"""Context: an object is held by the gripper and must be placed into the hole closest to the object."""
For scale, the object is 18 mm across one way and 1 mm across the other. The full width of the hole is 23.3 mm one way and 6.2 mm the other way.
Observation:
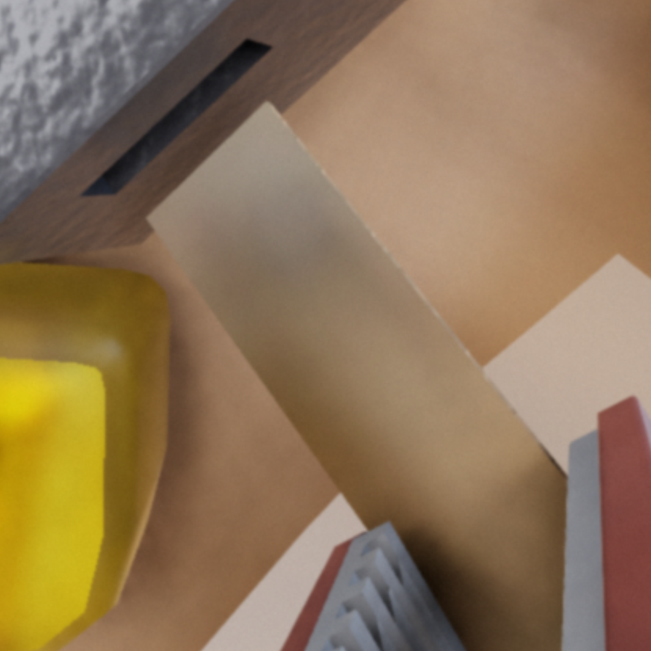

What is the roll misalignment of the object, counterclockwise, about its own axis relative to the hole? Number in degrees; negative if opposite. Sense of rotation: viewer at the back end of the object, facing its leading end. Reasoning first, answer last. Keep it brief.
Across its leading end, its midline runs from (148, 217) to (267, 101)
Matched to the hole, that would run from (146, 217) to (269, 101)
So it's rolled about 2° counterclockwise
=> 2
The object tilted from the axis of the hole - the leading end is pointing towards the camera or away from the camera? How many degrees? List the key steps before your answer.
If it were straight, the object would be seen about 72° from end-on
It's seen about 72° from end-on
Its back end leans 72 - 72 = 0°
=> 0°
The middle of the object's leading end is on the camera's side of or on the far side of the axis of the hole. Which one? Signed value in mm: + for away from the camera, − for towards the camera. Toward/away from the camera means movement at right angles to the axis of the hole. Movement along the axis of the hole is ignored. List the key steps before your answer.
Leading end at (207, 160), hole at (177, 120)
Gap along the axis ≈ 4.1 mm
Pushed straight in, it lands at (185, 130)
Its miss has a component of 12.6 px away from the camera
Scale that way ≈ 3.46 px/mm
Offset = 12.6 / 3.46 = 3.6 mm
=> 3.6
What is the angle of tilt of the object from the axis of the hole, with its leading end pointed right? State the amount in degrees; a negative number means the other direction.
-1
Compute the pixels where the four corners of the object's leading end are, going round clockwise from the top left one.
(145, 218), (265, 101), (270, 101), (151, 217)
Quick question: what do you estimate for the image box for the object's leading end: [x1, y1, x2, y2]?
[145, 101, 270, 218]
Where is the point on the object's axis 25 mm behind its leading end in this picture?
(357, 361)
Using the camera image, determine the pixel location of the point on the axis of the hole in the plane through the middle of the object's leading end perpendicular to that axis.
(200, 151)
